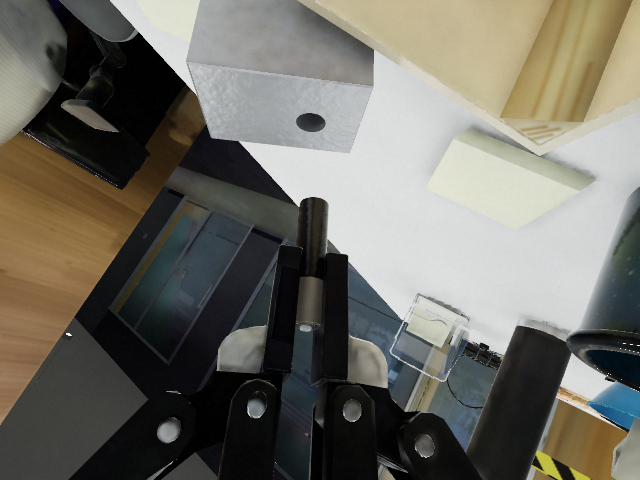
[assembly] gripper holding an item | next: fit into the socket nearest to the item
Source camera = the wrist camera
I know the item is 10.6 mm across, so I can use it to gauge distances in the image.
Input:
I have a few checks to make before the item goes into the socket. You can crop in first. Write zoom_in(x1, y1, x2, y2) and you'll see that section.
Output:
zoom_in(190, 20, 500, 330)
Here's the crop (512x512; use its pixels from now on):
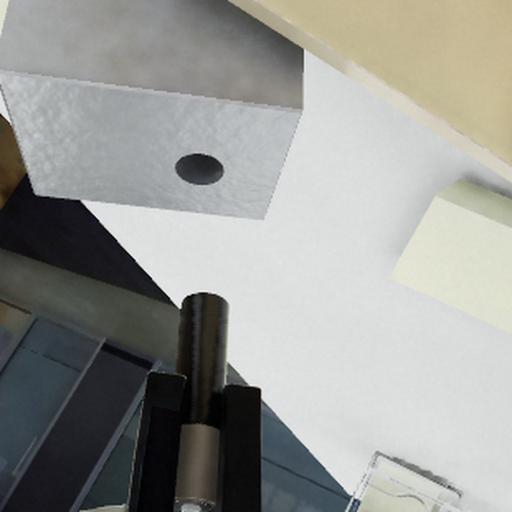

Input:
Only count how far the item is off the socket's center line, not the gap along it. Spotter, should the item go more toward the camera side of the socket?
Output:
Yes

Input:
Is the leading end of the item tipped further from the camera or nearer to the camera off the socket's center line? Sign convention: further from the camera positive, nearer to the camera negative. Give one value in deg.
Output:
8

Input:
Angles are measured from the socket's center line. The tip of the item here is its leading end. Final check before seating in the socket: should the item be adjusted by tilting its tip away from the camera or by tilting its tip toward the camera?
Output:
It should be adjusted by tilting its tip 8° toward the camera.

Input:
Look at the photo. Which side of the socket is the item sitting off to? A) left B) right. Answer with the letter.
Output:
B

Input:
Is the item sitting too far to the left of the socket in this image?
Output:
No

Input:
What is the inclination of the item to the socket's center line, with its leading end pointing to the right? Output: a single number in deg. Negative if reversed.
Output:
0
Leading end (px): (205,305)
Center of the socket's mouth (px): (199,170)
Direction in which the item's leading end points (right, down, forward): [0.05, -0.89, 0.45]
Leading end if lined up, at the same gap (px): (189,297)
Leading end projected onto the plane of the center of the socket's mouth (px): (213,180)
